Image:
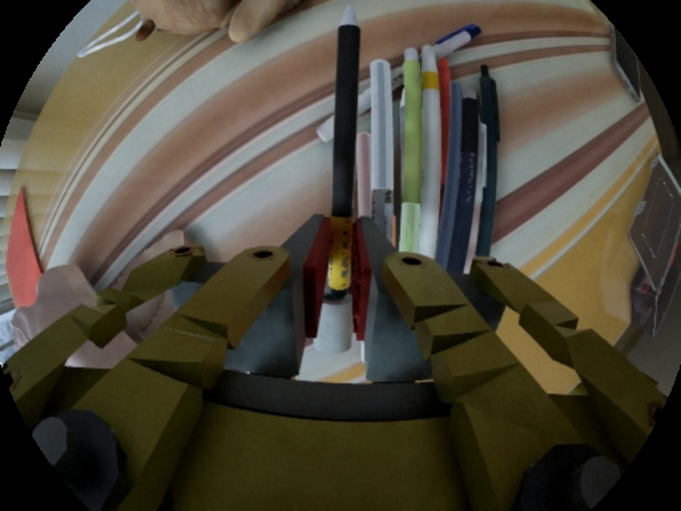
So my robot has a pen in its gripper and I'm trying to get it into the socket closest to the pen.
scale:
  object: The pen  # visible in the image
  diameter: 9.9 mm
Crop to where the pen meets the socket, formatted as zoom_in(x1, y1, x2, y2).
zoom_in(250, 200, 390, 340)
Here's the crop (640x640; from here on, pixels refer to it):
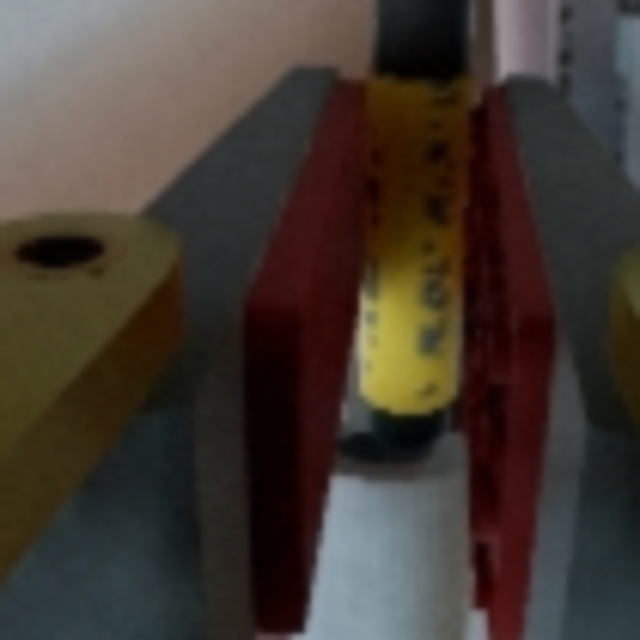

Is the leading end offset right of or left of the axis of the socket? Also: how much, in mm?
Right, 2.3 mm

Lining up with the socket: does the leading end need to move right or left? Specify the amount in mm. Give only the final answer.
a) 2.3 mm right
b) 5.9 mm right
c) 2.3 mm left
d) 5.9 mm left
c

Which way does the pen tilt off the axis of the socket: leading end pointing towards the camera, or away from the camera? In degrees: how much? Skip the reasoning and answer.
Away, 16°

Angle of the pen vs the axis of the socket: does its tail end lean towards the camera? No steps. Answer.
Yes

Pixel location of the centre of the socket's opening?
(384, 447)

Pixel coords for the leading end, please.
(406, 431)

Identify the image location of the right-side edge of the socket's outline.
(435, 449)

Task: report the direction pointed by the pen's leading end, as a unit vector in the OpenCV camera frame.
[-0.04, 0.90, 0.43]

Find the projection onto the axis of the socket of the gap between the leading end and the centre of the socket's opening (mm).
1.3 mm

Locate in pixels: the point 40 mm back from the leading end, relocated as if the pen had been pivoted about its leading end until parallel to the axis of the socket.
(421, 57)

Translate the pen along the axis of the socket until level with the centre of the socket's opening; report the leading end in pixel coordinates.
(406, 443)

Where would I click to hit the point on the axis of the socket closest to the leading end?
(384, 436)
